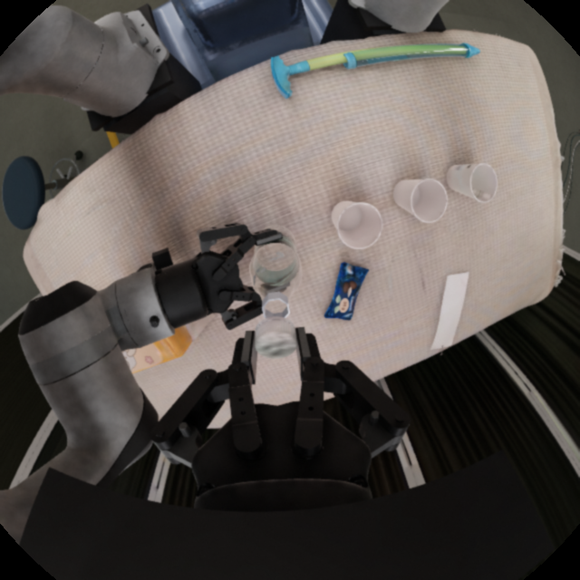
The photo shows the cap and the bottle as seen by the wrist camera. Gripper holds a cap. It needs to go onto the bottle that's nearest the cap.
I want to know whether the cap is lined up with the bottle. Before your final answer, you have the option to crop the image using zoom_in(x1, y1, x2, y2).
zoom_in(230, 270, 330, 370)
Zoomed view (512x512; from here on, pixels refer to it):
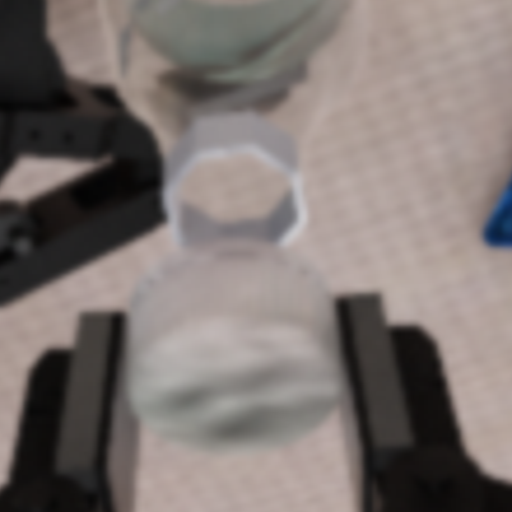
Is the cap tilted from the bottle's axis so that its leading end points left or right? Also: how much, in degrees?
left, 2°
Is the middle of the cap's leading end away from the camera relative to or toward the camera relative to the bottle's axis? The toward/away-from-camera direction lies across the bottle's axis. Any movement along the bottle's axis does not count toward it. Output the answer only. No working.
toward
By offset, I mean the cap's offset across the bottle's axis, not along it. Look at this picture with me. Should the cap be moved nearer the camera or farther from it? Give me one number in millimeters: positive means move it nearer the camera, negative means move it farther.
-4 mm
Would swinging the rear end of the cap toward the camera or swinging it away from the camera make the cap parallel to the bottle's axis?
toward
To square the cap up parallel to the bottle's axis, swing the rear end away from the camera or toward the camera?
toward
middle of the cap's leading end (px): (231, 310)
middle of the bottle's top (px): (234, 208)
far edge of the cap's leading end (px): (231, 375)
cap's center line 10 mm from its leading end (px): (234, 360)
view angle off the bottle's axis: 32°
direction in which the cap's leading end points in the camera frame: [-0.07, -0.63, 0.77]
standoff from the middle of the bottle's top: 37 mm
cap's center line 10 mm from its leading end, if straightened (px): (231, 350)
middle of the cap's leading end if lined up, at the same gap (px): (235, 332)
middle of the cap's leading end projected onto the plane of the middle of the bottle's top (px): (232, 187)
